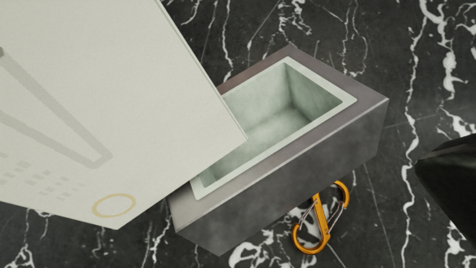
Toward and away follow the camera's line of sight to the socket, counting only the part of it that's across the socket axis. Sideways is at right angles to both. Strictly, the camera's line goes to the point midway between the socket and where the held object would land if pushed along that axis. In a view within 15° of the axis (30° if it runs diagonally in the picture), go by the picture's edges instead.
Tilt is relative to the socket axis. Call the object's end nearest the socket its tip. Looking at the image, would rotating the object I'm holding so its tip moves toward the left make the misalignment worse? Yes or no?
No
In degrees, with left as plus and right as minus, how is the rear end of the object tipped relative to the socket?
+5°
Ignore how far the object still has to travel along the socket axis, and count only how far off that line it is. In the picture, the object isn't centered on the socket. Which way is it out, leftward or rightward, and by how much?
Leftward, 32.8 mm
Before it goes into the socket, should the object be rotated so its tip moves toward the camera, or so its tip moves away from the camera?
It should be rotated so its tip moves toward the camera.
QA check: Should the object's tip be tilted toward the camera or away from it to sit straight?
The tip should be tilted 3° toward the camera.
